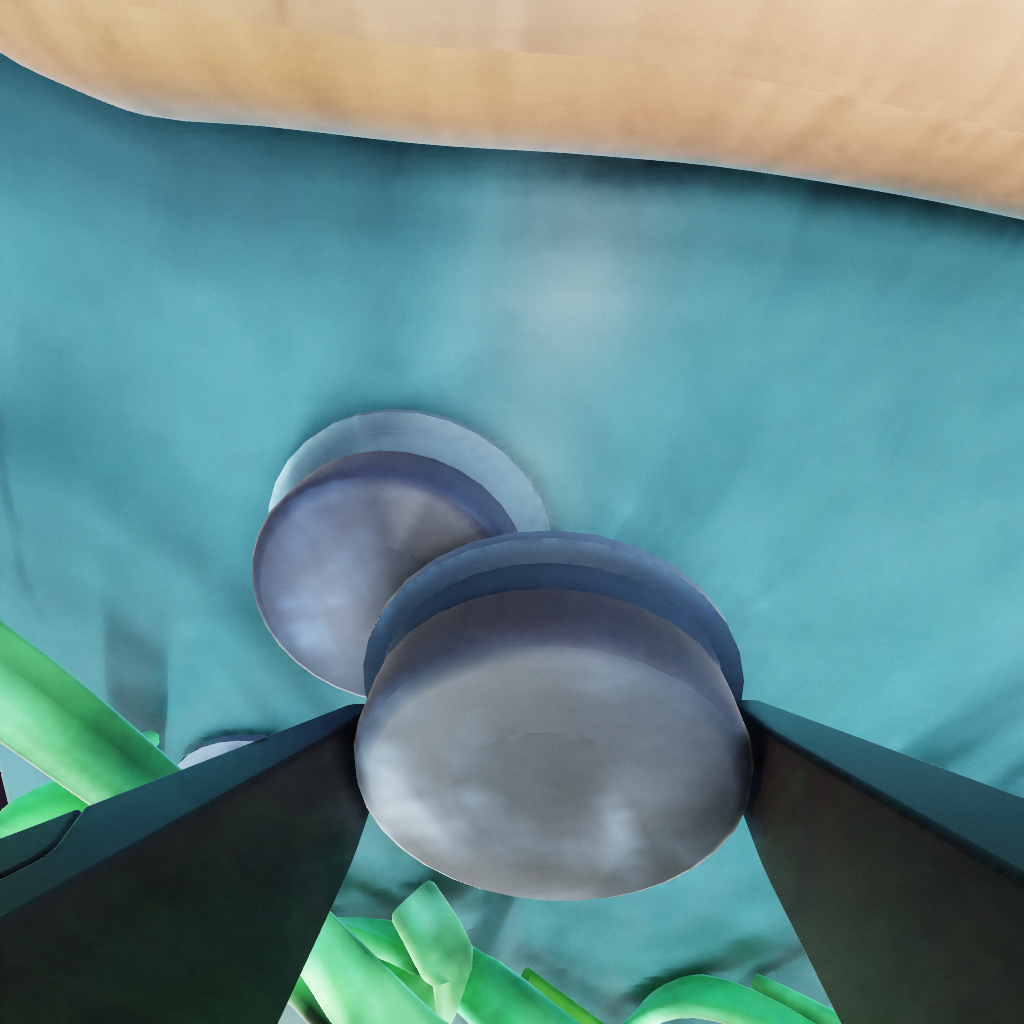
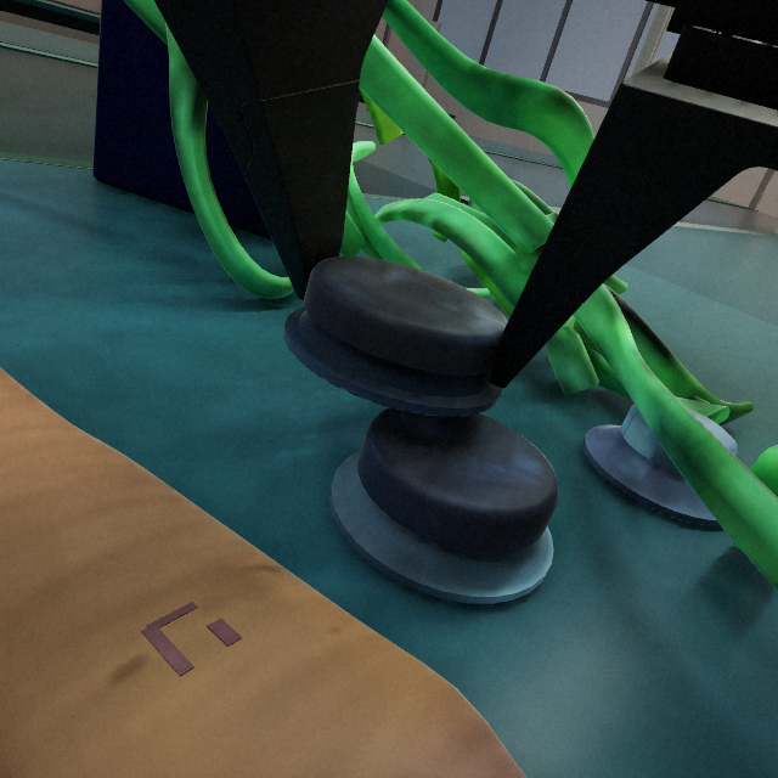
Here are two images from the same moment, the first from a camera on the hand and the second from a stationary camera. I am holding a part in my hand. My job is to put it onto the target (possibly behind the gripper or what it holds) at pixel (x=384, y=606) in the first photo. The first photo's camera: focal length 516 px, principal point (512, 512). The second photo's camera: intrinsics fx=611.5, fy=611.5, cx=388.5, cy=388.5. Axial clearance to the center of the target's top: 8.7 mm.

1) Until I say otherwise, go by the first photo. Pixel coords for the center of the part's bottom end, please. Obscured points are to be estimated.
(548, 685)

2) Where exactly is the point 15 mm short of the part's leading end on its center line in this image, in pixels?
(548, 774)

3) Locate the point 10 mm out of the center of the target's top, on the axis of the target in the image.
(366, 647)

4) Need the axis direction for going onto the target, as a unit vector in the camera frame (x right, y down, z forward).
[0.05, -0.43, 0.90]

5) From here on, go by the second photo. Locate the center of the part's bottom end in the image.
(392, 359)

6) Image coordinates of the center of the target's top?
(466, 447)

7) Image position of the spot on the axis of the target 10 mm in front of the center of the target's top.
(480, 411)

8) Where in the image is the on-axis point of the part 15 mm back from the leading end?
(410, 304)

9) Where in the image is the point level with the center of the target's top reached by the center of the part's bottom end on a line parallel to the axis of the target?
(383, 389)

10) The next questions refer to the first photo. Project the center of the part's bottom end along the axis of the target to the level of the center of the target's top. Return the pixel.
(547, 647)

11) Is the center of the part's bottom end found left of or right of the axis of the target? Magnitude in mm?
Right, 28.2 mm

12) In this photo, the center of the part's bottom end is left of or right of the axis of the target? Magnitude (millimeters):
Right, 28.2 mm

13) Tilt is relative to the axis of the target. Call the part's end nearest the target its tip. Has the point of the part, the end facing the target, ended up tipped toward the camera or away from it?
Toward the camera

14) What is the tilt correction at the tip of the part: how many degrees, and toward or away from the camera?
1.9° away from the camera

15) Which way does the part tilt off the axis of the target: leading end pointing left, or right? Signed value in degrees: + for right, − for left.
0.5

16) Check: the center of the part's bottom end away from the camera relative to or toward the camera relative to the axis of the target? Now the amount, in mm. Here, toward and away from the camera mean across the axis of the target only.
Away, 2.0 mm

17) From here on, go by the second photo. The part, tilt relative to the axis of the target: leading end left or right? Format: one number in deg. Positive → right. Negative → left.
-1.4
